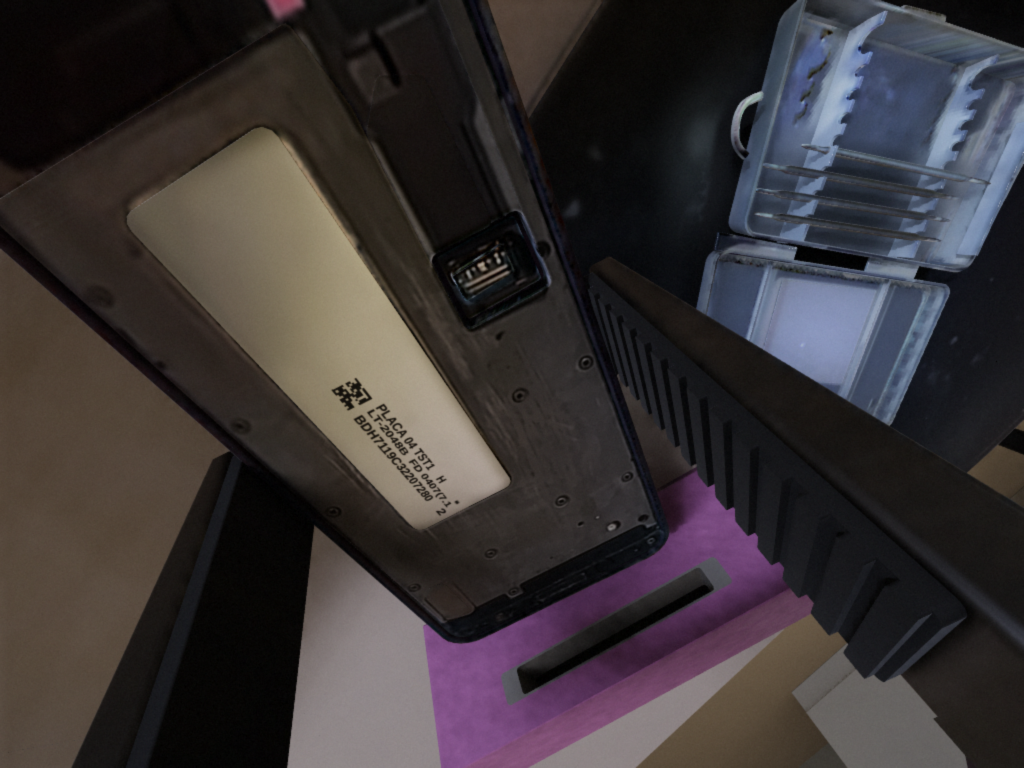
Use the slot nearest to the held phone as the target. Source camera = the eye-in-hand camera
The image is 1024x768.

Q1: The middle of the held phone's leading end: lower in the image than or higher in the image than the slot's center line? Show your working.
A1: Leading end at (561, 588), slot at (612, 630)
Gap along the axis ≈ 30.7 mm
Pushed straight in, it lands at (592, 617)
Its miss has a component of 14.9 px toward the top of the picture
Scale that way ≈ 3.36 px/mm
Offset = 14.9 / 3.36 = 4.4 mm
Answer: higher
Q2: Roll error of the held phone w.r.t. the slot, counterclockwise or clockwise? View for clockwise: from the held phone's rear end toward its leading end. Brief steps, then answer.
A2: Across its leading end, its midline runs from (467, 634) to (657, 541)
Matched to the slot, that would run from (467, 637) to (655, 539)
So it's rolled about 2° clockwise
Answer: clockwise
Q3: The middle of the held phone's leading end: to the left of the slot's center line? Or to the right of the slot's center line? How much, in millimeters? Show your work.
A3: Leading end at (561, 588), slot at (612, 630)
Gap along the axis ≈ 30.7 mm
Pushed straight in, it lands at (592, 617)
Its miss has a component of 18.3 px left
Scale that way ≈ 2.92 px/mm
Offset = 18.3 / 2.92 = 6.3 mm
Answer: 6.3 mm left
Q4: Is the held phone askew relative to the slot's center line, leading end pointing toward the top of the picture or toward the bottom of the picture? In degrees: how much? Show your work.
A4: Leading end at (561, 588)
50 mm back along its center line: (489, 481)
If it were straight, that would be at (483, 512)
The difference has a component of 31.3 px toward the top of the picture
At about 4.02 px/mm, that's 31.3 / 4.02 = 7.8 mm
Its rear end leans asin(7.8 / 50) = 9° that way, so its leading end points toward the bottom of the picture
Answer: 9 degrees down
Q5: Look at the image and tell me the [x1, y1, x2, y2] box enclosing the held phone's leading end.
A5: [466, 531, 663, 646]
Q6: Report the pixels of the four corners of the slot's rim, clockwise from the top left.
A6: (516, 668), (699, 566), (715, 589), (523, 695)
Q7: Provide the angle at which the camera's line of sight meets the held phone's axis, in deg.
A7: 33
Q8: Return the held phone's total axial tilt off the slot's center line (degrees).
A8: 9
